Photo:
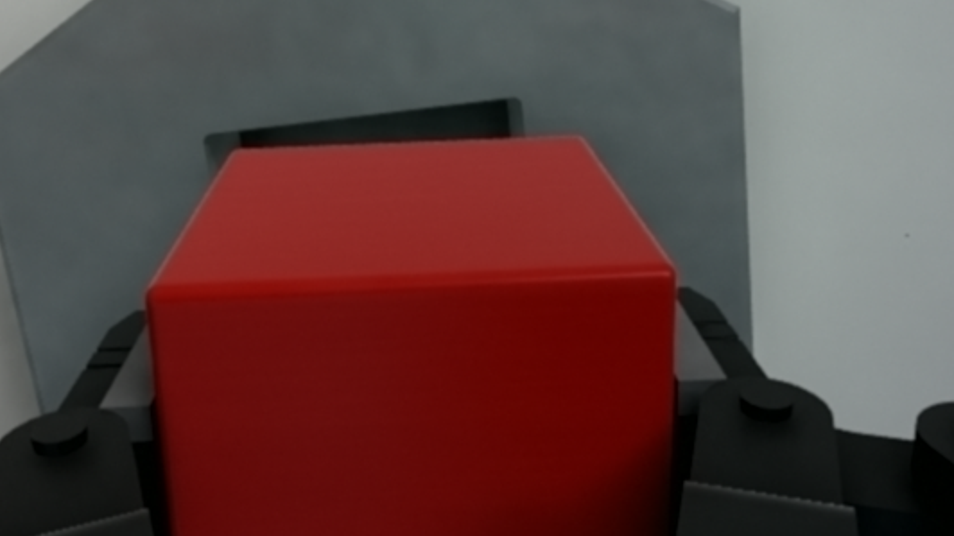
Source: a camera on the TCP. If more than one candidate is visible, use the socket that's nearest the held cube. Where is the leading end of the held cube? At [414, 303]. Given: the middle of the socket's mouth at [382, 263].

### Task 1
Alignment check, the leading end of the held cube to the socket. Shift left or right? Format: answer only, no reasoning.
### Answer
left
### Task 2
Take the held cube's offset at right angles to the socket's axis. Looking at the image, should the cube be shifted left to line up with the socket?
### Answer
Yes
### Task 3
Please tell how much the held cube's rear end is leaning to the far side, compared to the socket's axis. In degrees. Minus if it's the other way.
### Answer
0
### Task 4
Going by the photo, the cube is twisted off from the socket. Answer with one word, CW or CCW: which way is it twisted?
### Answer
CW
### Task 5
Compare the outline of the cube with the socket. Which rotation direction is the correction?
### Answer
Counterclockwise
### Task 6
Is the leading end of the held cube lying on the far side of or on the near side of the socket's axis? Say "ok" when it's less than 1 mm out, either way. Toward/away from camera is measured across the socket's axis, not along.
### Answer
near side
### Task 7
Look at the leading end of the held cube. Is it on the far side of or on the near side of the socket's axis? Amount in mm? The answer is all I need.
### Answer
4 mm to the near side
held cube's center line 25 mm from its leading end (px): [417, 388]
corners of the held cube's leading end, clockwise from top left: [230, 147], [584, 133], [582, 445], [257, 461]
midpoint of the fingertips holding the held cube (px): [416, 339]
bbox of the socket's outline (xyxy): [201, 96, 549, 419]
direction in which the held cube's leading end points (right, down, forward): [-0.04, -0.25, 0.97]
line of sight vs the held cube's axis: 24 deg
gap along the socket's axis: 24 mm
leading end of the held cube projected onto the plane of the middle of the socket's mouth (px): [413, 244]
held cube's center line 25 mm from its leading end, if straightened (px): [416, 388]
